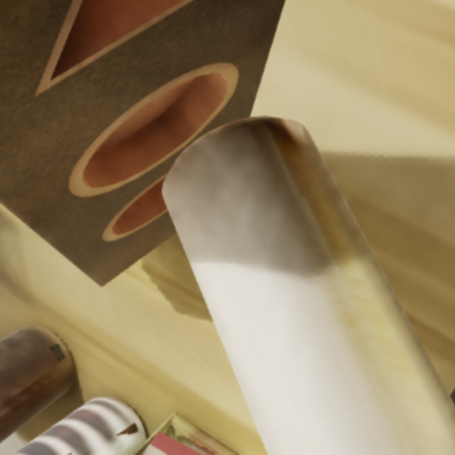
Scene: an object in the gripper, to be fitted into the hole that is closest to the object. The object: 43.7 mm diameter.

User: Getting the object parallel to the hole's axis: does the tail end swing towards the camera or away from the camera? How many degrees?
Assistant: Away, 17 degrees

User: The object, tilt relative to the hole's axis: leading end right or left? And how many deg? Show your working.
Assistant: Leading end at (233, 157)
50 mm back along its center line: (308, 318)
If it were straight, that would be at (345, 298)
The difference has a component of 41.4 px left
At about 3.81 px/mm, that's 41.4 / 3.81 = 10.9 mm
Its tail end leans asin(10.9 / 50) = 13° that way, so its leading end points right
Final answer: Right, 13 degrees

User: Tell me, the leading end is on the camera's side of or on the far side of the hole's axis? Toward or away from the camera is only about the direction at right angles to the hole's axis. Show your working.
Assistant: Leading end at (233, 157), hole at (159, 132)
Gap along the axis ≈ 17.4 mm
Pushed straight in, it lands at (194, 109)
Its miss has a component of 3.6 px away from the camera
Scale that way ≈ 1.07 px/mm
Offset = 3.6 / 1.07 = 3.4 mm
Final answer: Far side
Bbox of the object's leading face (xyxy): [166, 112, 295, 195]
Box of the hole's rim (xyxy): [82, 73, 227, 187]
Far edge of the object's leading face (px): (246, 183)
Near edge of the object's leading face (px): (216, 124)
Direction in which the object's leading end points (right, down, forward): [-0.41, -0.84, 0.35]
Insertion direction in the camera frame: [-0.62, -0.78, 0.07]
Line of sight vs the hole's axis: 73 degrees
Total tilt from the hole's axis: 21 degrees
